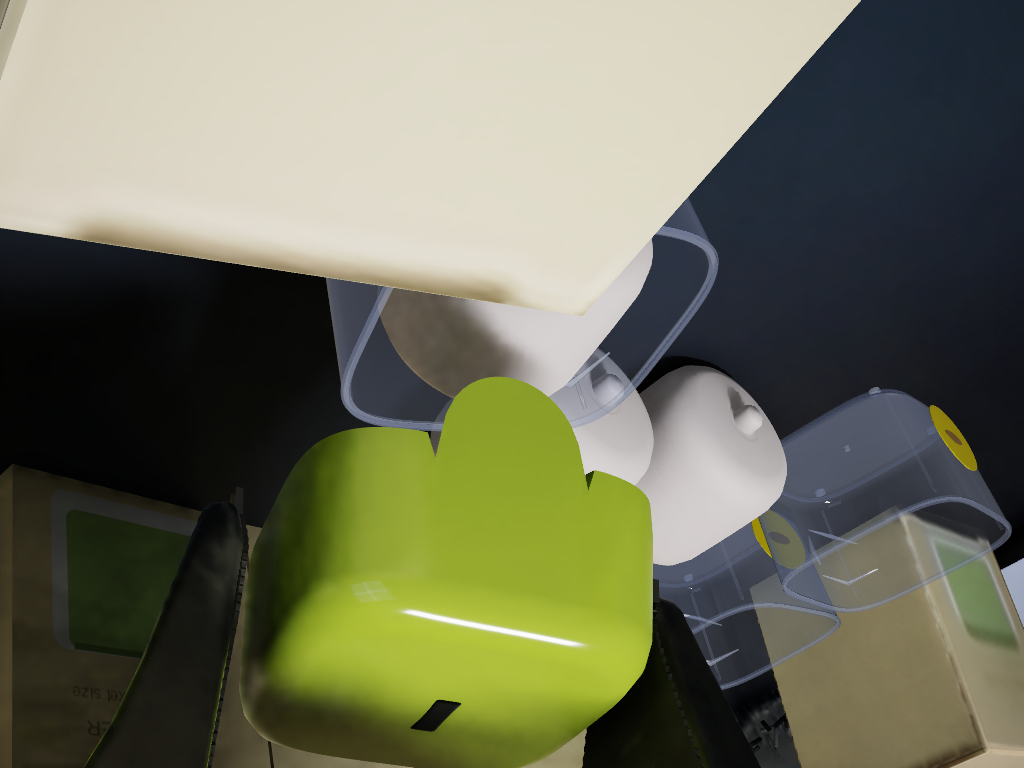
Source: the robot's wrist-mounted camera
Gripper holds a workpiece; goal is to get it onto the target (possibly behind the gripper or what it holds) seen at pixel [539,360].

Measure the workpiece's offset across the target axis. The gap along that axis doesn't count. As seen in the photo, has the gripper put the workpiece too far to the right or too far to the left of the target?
It has put it too far to the left.

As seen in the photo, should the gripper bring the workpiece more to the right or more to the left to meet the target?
It should bring it more to the right.

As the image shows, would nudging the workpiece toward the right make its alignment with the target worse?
No

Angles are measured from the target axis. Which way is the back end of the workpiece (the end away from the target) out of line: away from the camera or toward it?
Toward it

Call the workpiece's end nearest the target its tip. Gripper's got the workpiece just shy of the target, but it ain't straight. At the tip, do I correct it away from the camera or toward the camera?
Toward

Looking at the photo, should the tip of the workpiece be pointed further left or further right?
It should be pointed further left.

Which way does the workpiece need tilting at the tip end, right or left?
Left

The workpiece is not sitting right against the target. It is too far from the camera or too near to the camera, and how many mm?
Too near to the camera, by 3.5 mm.

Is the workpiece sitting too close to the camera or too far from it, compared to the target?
Too close

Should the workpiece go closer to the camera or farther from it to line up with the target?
Farther
